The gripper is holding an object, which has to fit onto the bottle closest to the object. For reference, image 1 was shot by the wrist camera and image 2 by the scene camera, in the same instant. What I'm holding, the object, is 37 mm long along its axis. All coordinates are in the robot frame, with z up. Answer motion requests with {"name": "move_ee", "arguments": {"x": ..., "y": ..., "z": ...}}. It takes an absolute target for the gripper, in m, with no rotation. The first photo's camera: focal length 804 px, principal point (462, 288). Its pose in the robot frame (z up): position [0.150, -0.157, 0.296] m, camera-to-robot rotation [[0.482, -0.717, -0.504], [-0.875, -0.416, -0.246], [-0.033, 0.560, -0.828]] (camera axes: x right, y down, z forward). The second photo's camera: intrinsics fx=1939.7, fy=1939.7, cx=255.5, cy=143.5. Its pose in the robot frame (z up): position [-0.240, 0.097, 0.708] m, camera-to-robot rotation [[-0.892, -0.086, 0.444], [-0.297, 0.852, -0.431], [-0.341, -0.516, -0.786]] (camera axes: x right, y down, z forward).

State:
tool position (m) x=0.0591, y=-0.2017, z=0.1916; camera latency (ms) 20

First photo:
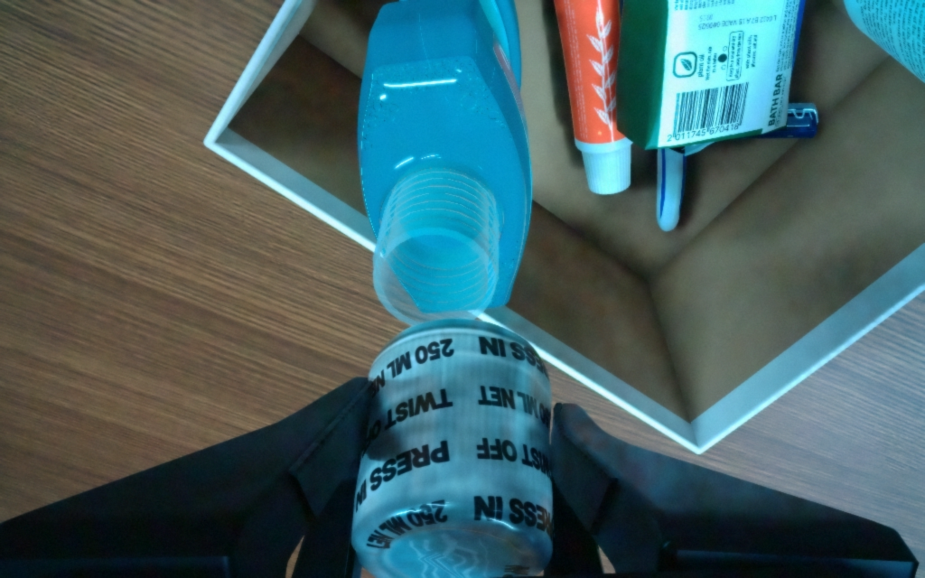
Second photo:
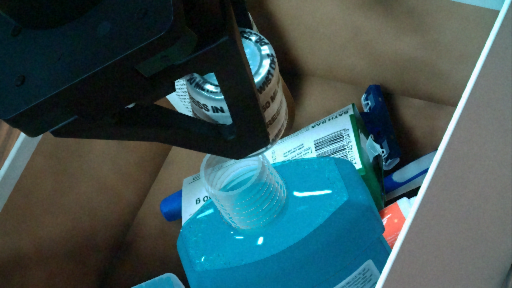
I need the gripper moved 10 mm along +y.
{"name": "move_ee", "arguments": {"x": 0.0591, "y": -0.1917, "z": 0.1916}}
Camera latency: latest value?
20 ms
